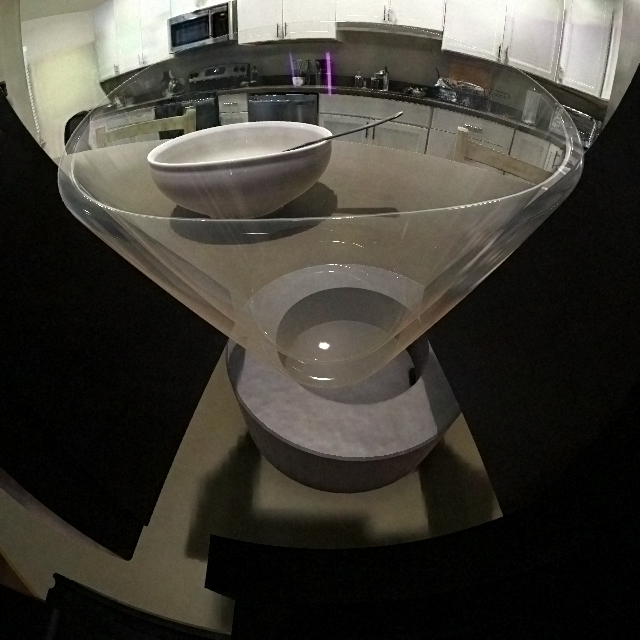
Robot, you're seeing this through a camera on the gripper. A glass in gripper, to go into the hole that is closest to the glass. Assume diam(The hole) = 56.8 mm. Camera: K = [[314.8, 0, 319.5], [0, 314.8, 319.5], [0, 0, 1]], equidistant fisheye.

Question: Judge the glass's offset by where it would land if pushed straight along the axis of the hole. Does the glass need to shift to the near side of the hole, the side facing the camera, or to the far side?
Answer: far
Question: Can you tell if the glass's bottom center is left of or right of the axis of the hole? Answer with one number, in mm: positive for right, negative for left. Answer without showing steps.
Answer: -10
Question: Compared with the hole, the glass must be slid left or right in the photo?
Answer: Right
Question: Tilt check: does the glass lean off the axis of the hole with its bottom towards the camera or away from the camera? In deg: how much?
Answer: away, 18°
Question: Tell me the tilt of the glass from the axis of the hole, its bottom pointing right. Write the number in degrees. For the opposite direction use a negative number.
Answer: +1
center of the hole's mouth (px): (353, 336)
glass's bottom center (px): (328, 318)
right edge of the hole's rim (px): (428, 343)
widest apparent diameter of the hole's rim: 154 px
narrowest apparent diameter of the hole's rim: 116 px
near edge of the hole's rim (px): (349, 404)
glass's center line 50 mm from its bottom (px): (323, 210)
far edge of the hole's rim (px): (356, 287)
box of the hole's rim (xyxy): [275, 287, 429, 404]
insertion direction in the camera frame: [-0.02, 0.71, 0.71]
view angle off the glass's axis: 27°
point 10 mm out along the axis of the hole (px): (356, 317)
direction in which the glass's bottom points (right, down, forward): [0.04, 0.45, 0.89]
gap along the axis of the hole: 9 mm
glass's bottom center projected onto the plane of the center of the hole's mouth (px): (327, 336)
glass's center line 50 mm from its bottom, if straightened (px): (335, 176)
